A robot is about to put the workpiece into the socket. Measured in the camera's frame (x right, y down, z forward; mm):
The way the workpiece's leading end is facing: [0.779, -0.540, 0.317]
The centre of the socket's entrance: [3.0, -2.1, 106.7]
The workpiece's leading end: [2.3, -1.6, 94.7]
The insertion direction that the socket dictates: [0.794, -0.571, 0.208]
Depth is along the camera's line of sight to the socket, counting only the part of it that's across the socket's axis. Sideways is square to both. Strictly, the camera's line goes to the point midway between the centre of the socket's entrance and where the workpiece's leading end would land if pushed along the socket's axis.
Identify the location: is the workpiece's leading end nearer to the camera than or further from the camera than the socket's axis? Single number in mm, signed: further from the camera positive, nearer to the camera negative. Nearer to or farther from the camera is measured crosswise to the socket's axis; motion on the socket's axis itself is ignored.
-11.5
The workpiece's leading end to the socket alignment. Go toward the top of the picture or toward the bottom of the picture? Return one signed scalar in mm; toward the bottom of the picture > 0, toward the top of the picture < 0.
0.0
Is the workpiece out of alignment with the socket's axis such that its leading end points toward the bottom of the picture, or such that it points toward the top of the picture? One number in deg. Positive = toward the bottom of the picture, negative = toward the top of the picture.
1
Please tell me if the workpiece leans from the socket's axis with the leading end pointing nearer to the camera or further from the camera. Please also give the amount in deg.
7° further
